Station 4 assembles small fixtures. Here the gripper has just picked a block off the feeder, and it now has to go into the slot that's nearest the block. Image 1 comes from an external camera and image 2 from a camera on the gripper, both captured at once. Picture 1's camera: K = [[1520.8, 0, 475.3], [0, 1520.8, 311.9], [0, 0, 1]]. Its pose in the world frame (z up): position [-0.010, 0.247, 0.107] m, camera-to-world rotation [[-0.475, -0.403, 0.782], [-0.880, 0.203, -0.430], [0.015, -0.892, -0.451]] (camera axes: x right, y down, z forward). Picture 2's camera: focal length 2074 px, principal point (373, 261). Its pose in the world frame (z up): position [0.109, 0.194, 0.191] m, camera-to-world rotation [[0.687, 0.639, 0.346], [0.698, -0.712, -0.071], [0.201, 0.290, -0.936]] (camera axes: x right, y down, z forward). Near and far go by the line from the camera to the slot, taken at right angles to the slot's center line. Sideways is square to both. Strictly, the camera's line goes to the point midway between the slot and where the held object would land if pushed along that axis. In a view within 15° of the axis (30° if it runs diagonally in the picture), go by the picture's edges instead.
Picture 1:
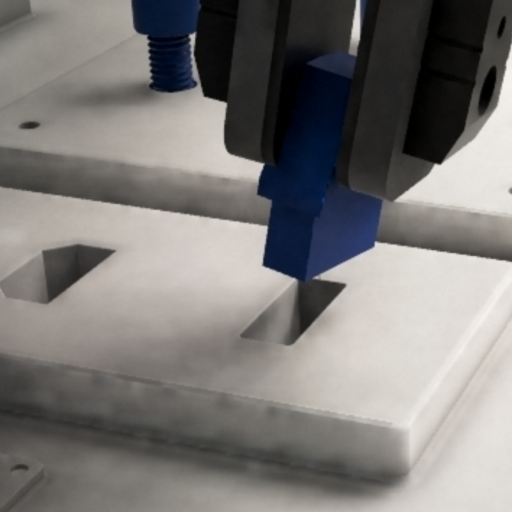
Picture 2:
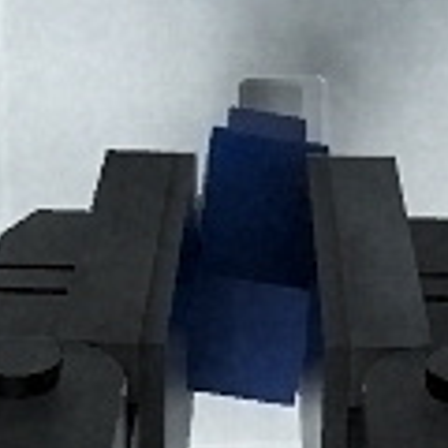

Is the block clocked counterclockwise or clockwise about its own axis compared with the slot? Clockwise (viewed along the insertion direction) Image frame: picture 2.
Clockwise

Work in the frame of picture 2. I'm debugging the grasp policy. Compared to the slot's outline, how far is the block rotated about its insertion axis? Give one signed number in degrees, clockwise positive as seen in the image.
9.1°

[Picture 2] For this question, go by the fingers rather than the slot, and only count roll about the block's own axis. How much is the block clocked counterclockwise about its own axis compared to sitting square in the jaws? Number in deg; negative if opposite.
-8.8

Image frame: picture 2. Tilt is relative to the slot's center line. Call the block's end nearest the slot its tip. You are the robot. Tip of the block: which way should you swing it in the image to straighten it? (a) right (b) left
b

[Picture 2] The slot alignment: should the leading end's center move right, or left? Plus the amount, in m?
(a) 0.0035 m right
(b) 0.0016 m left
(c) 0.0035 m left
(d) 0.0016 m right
a
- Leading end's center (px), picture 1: (320, 255)
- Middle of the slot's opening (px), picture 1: (294, 308)
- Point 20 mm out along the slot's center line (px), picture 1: (288, 171)
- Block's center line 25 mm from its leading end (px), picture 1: (350, 74)
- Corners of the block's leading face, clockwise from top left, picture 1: (261, 265), (334, 231), (374, 246), (304, 282)
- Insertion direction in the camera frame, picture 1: [-0.01, 0.89, 0.45]
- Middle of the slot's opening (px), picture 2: (281, 186)
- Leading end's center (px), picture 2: (249, 211)
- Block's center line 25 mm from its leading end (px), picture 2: (246, 334)
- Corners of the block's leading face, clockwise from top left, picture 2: (229, 105), (306, 119), (268, 313), (194, 301)
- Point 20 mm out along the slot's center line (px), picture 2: (320, 250)
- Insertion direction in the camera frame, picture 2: [-0.20, -0.29, 0.94]
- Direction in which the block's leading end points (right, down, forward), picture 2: [-0.04, -0.39, 0.92]
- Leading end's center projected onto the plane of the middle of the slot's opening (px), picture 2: (235, 185)
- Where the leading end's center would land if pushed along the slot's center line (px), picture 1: (322, 314)

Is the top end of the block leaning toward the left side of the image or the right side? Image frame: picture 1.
Right side

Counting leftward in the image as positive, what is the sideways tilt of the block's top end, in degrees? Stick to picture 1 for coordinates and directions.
-10.4°
